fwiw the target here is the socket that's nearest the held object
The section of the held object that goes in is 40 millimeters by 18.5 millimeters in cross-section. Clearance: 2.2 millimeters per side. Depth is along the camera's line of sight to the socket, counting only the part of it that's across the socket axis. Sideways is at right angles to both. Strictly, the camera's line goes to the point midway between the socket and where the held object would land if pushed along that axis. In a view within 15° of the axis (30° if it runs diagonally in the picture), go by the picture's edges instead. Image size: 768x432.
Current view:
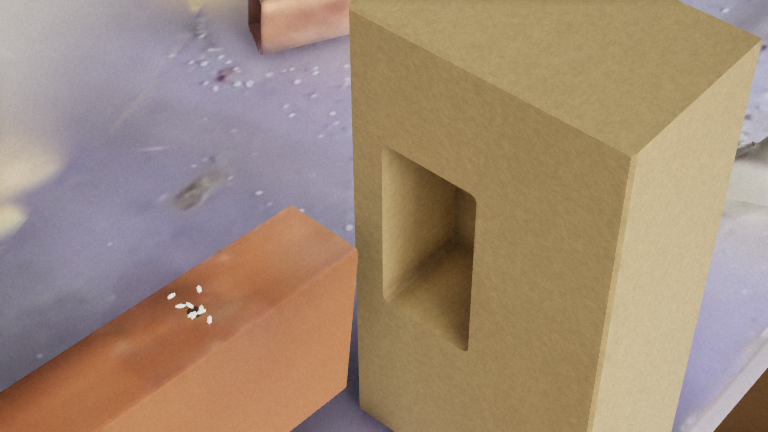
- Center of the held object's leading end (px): [318, 299]
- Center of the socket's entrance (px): [426, 252]
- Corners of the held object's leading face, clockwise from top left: [288, 202], [358, 249], [346, 390], [282, 344]
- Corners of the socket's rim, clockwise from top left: [381, 143], [476, 197], [467, 353], [382, 299]
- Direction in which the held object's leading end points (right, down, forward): [0.66, -0.46, 0.60]
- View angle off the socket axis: 57°
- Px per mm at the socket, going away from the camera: 2.7
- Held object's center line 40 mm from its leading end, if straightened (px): [172, 421]
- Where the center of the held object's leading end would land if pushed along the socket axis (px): [369, 256]

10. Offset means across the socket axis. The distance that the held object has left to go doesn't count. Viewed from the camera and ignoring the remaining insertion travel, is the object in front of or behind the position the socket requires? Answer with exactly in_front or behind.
behind

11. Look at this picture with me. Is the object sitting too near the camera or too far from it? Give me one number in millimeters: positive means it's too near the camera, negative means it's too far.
-17.8 mm

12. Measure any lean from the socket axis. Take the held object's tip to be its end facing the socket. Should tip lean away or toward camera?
toward

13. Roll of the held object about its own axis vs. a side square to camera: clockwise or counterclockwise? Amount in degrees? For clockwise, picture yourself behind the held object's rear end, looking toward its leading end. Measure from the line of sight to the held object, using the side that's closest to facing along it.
Counterclockwise, 33°

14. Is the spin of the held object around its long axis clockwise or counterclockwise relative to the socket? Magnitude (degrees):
Clockwise, 1°

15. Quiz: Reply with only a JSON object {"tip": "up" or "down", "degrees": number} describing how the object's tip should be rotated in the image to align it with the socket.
{"tip": "up", "degrees": 4}

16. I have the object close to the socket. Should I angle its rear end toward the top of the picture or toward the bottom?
Bottom
